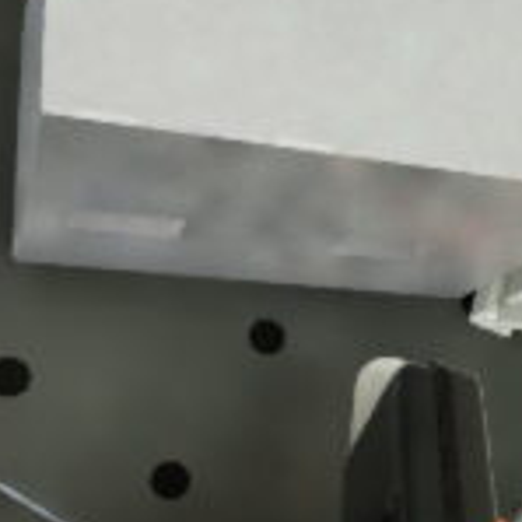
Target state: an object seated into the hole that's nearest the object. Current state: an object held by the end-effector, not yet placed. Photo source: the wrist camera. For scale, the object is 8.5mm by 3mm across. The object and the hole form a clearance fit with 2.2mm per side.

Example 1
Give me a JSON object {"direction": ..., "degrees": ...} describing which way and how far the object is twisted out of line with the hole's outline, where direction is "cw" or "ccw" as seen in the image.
{"direction": "ccw", "degrees": 23}

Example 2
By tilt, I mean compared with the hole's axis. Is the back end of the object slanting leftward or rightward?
It slants leftward.

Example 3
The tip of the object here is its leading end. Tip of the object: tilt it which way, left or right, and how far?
6° to the left

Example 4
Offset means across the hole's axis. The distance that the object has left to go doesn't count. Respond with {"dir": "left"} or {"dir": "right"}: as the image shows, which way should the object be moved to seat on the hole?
{"dir": "left"}

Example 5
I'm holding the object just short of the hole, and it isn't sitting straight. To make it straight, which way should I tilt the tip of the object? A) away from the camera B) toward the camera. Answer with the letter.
B
